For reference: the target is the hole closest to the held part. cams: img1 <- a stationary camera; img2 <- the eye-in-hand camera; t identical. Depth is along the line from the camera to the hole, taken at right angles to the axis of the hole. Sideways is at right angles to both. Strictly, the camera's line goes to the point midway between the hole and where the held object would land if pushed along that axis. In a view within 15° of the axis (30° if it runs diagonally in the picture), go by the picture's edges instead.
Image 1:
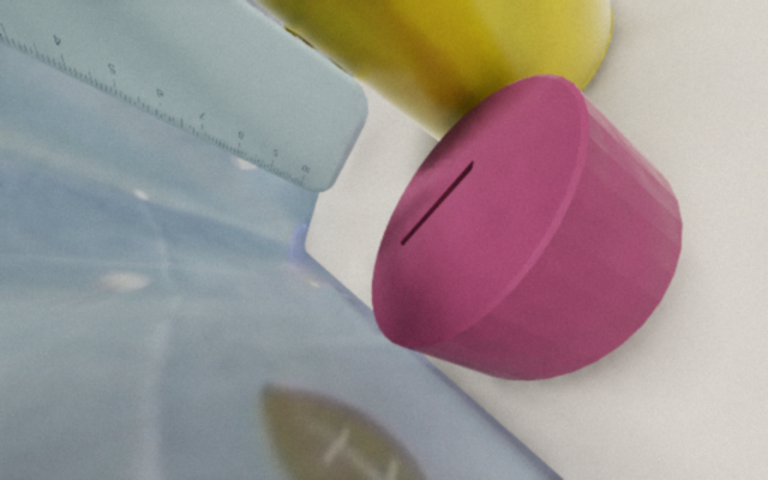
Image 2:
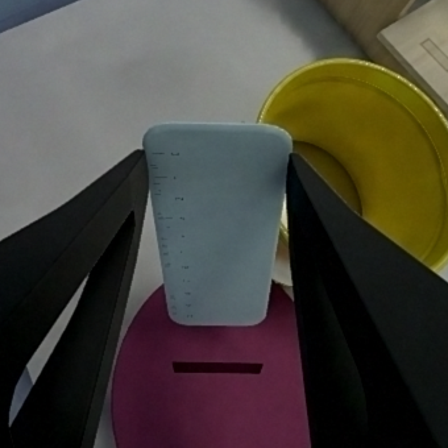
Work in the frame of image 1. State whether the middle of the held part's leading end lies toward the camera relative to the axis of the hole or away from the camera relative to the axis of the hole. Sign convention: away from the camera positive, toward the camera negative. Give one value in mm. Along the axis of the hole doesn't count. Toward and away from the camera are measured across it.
3
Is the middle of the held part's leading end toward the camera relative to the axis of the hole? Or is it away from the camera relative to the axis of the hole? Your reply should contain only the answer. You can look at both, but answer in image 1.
away
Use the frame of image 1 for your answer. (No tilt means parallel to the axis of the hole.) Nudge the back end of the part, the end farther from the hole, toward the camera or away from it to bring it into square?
Away from it
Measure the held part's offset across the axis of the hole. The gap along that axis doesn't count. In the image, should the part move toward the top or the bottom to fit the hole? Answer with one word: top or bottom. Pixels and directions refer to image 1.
bottom
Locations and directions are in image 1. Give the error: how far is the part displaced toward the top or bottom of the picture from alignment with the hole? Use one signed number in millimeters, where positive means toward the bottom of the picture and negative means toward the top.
-2 mm
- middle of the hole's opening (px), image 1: (431, 210)
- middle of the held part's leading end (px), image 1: (348, 156)
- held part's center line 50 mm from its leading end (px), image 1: (160, 48)
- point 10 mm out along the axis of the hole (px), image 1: (408, 196)
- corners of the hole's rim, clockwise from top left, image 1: (472, 160), (475, 165), (400, 248), (400, 242)
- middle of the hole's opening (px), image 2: (217, 367)
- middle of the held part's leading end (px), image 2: (217, 324)
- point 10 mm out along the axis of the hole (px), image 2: (216, 358)
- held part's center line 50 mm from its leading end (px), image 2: (217, 264)
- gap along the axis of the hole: 33 mm
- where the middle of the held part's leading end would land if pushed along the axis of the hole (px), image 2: (218, 359)
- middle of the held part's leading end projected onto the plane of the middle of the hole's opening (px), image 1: (431, 204)
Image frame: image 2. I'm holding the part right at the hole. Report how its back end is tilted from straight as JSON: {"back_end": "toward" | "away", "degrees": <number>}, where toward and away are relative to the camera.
{"back_end": "toward", "degrees": 3}
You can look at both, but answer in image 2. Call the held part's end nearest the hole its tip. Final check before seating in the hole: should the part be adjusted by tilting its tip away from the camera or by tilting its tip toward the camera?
It should be adjusted by tilting its tip 3° toward the camera.
